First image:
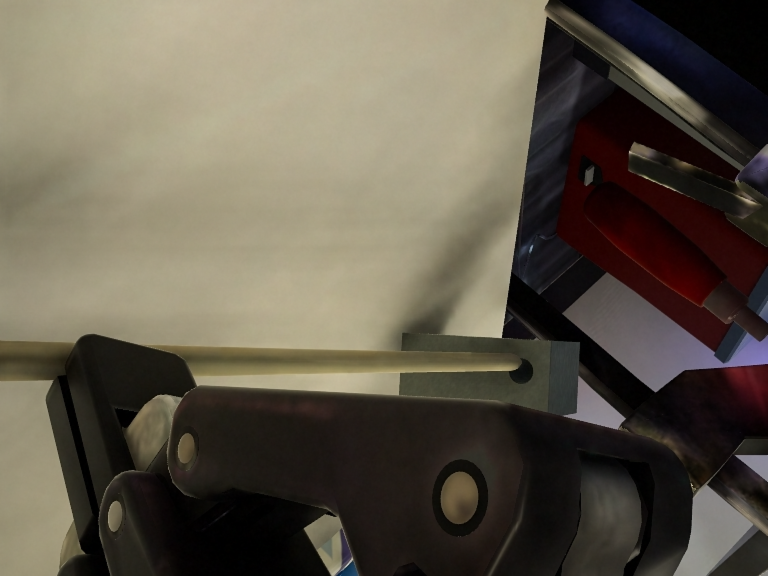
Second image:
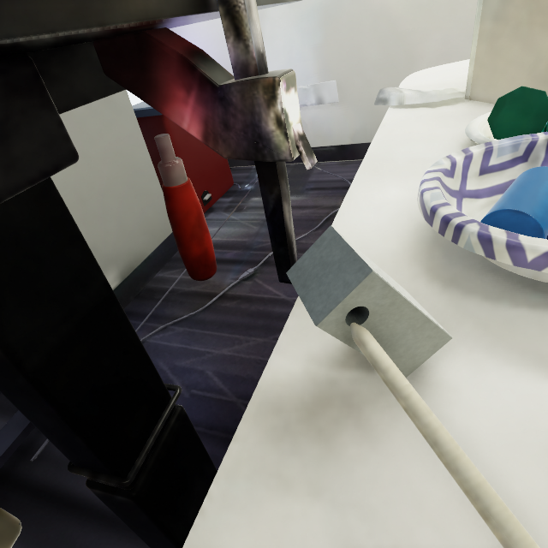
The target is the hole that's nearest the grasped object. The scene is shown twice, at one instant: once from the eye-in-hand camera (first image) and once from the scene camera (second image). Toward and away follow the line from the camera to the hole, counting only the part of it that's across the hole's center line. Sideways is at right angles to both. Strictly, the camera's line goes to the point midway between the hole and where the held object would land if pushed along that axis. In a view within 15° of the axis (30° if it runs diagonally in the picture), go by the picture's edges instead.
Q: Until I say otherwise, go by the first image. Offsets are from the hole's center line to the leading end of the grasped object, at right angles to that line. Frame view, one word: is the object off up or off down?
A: up
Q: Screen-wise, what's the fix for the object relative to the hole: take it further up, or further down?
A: Take it further down on the screen.
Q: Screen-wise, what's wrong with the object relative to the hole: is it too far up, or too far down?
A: It's too far up on the screen.
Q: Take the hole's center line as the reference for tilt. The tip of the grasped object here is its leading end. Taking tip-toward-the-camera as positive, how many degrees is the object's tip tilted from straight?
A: 8 degrees
